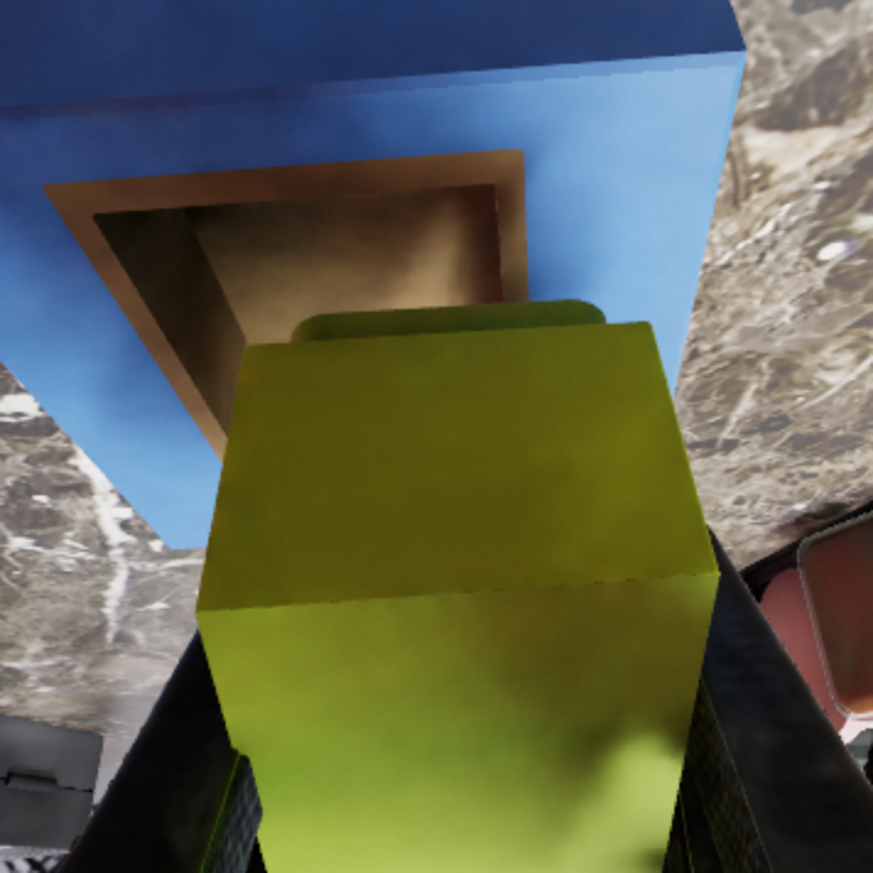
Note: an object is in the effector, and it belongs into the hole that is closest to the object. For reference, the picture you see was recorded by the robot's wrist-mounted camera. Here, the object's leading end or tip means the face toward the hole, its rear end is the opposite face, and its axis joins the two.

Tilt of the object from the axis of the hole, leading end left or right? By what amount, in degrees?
0°

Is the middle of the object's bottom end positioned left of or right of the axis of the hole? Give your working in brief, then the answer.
Leading end at (456, 515), hole at (348, 364)
Gap along the axis ≈ 17.8 mm
Pushed straight in, it lands at (450, 336)
Its miss has a component of 102.0 px right
Scale that way ≈ 8.93 px/mm
Offset = 102.0 / 8.93 = 11.4 mm
Answer: right

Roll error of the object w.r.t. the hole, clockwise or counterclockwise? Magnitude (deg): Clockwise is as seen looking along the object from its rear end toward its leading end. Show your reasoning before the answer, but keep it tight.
Across its leading end, its midline runs from (319, 524) to (592, 505)
Matched to the hole, that would run from (319, 529) to (592, 501)
So it's rolled about 3° clockwise
Answer: 3° clockwise

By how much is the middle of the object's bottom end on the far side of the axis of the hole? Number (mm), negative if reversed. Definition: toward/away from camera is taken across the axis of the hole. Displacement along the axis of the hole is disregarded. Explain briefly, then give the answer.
Leading end at (456, 515), hole at (348, 364)
Gap along the axis ≈ 17.8 mm
Pushed straight in, it lands at (450, 336)
Its miss has a component of 25.3 px closer to the camera
Scale that way ≈ 4.01 px/mm
Offset = 25.3 / 4.01 = 6.3 mm
Answer: -6.3

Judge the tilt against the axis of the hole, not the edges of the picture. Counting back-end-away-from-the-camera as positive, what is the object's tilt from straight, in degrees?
-15 degrees

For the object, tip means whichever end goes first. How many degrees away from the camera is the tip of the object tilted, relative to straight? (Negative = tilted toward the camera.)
15°
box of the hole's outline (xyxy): [90, 183, 515, 481]
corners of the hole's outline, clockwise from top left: (90, 214), (495, 183), (515, 461), (253, 481)
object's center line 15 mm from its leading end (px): (463, 693)
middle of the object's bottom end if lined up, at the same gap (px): (340, 540)
